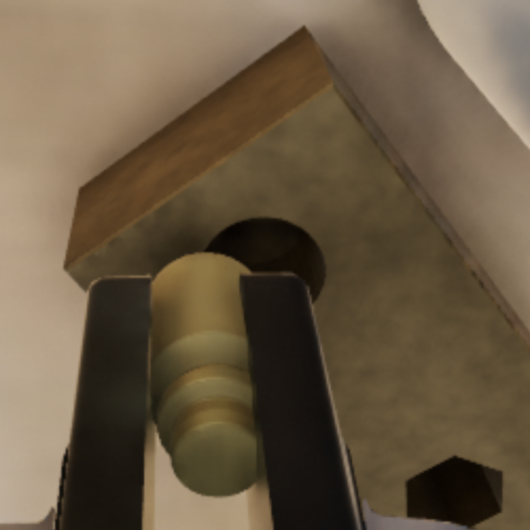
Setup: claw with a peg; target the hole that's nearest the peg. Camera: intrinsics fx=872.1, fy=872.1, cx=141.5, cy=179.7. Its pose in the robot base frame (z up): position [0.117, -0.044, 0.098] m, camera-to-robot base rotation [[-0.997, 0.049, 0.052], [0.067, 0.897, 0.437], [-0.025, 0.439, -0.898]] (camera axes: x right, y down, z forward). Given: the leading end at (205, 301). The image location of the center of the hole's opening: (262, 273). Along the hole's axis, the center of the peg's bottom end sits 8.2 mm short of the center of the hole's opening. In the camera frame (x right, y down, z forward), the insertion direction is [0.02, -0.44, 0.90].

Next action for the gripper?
Shift the peg 7.0 mm right and 2.4 mm away from the camera. Then guide it straight in.
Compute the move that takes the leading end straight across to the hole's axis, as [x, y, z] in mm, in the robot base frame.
[-7.2, 1.8, 0.0]
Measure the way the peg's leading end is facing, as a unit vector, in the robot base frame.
[-0.01, 0.03, -1.00]
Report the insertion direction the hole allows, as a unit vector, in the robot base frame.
[0.00, 0.00, -1.00]
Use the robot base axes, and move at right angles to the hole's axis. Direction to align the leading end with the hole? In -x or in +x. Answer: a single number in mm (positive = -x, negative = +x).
+7.2
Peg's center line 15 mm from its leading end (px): (210, 384)
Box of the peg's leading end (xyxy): [145, 249, 264, 351]
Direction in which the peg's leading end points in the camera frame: [0.03, -0.41, 0.91]
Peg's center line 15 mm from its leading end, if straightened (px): (211, 389)
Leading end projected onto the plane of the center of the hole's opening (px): (202, 263)
